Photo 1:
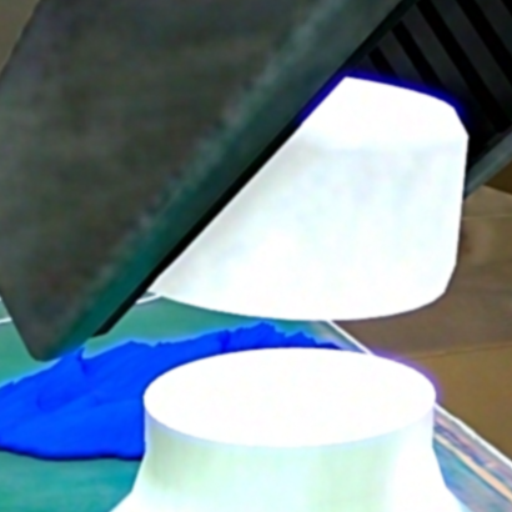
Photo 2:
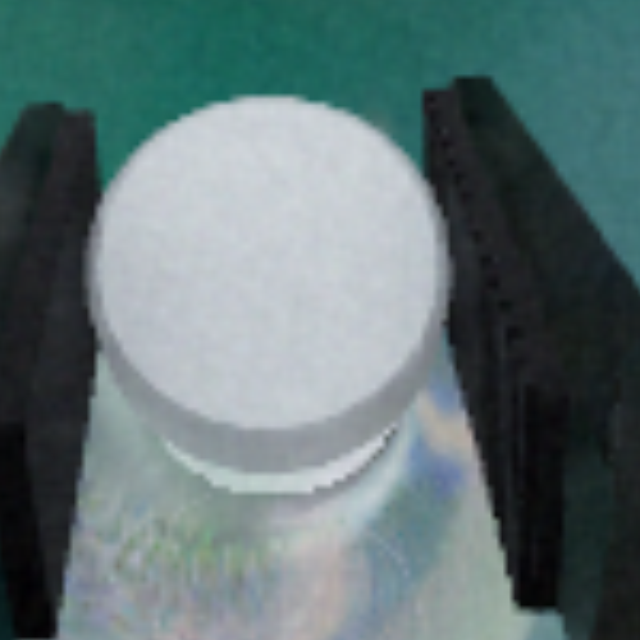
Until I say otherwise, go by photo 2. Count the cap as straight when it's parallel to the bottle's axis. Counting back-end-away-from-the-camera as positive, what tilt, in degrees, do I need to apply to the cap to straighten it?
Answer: 7 degrees

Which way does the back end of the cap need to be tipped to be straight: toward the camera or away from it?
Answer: The back end needs to be tipped away from the camera.

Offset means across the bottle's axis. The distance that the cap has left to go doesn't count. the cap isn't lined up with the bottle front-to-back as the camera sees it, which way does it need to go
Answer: forward, toward the camera

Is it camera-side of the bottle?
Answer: No.

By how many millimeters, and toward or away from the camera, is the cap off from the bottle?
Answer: 1.7 mm away from the camera.
